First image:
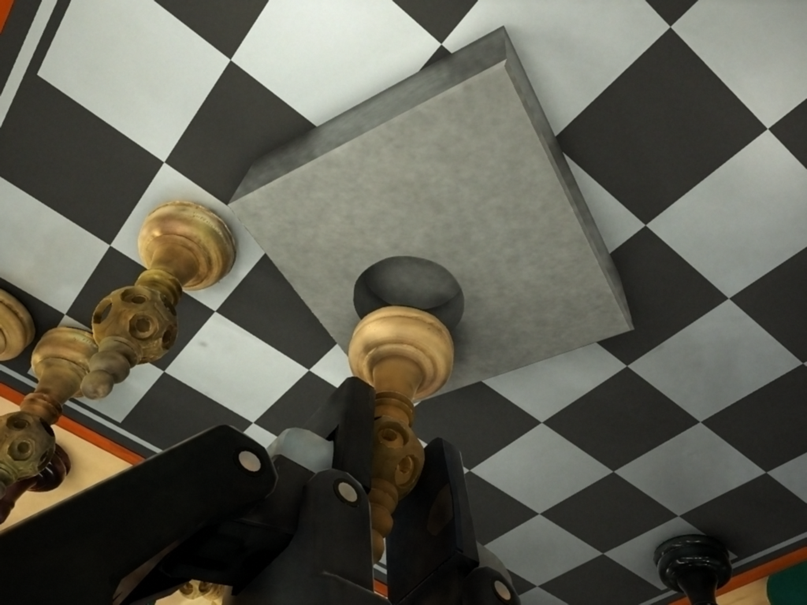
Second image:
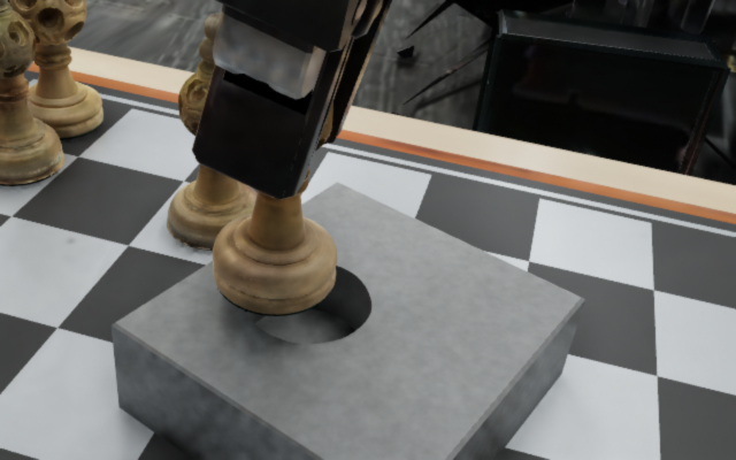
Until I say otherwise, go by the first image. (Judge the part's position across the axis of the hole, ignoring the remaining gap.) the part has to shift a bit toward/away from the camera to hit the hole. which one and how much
toward, 8.4 mm
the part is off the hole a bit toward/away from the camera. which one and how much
away, 8.4 mm
